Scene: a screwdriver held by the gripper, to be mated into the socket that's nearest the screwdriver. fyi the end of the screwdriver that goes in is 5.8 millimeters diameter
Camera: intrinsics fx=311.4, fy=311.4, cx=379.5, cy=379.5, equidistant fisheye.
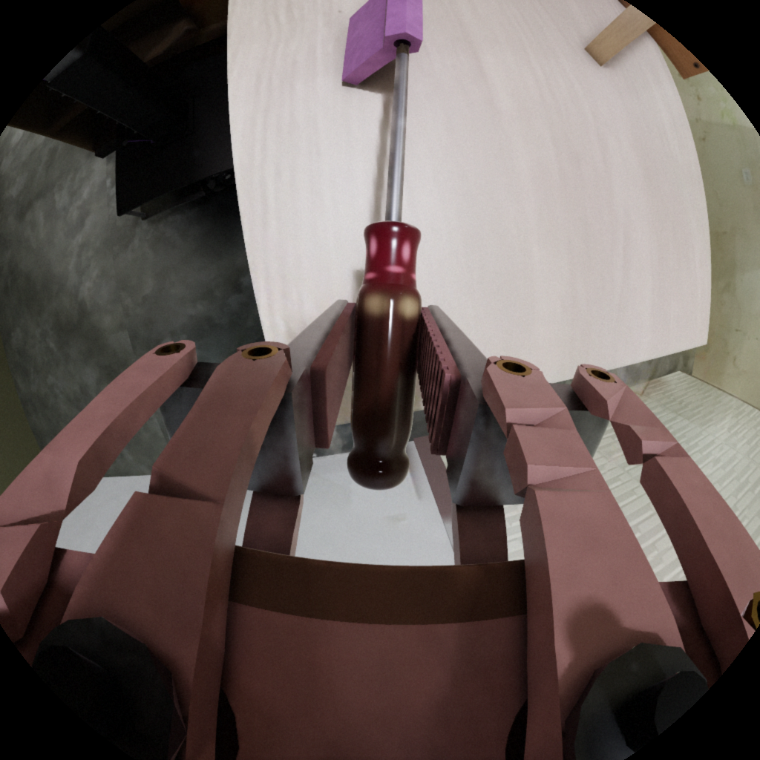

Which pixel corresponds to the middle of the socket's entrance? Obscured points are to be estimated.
(402, 44)

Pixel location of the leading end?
(403, 45)

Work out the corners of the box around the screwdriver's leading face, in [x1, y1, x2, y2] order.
[396, 41, 410, 50]

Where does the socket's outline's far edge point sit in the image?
(402, 49)

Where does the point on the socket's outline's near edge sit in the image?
(402, 39)

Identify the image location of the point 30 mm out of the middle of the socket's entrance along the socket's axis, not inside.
(400, 88)

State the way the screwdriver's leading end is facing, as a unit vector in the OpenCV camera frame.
[0.06, -0.99, -0.16]

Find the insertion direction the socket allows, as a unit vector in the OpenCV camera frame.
[0.05, -0.94, -0.33]

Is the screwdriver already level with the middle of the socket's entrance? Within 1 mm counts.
yes

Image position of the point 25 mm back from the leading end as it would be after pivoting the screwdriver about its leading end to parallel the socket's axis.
(401, 81)

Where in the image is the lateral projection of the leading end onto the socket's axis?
(402, 45)

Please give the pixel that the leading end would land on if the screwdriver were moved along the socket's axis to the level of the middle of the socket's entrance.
(403, 44)

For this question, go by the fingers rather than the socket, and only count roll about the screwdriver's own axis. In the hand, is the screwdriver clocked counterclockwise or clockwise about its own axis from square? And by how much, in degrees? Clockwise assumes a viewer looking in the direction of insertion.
Can't tell exactly from this view: probably between 33 degrees clockwise and 0 degrees. I'd look again from closer, or from another side.

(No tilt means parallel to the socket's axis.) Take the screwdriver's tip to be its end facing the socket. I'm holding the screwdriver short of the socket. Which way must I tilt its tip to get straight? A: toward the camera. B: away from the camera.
A

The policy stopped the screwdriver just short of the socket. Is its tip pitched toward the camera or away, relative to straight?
Its tip is pitched away from the camera.

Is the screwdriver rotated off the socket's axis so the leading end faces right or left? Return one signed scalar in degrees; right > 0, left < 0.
0

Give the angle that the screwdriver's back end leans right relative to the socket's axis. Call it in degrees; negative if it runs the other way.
0

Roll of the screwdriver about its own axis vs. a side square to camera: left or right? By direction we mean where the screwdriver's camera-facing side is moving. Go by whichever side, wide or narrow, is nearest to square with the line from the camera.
right

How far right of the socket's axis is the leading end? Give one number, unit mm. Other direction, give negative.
0.4

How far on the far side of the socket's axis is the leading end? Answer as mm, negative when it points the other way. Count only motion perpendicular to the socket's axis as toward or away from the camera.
0.1
